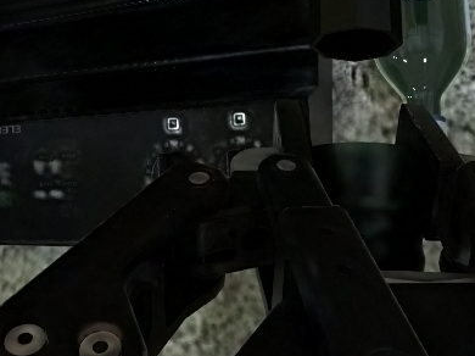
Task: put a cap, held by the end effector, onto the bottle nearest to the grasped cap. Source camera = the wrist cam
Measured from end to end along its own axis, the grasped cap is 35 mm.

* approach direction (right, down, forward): [0.04, -0.95, 0.32]
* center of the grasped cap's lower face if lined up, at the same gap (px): (357, 153)
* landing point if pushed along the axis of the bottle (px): (355, 47)
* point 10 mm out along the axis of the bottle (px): (355, 79)
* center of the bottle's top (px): (355, 45)
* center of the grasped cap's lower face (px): (357, 154)
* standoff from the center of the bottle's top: 30.3 mm
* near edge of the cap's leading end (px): (357, 141)
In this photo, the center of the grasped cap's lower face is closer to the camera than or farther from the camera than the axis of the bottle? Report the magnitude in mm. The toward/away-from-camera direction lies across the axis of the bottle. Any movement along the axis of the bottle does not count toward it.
1.7 mm farther
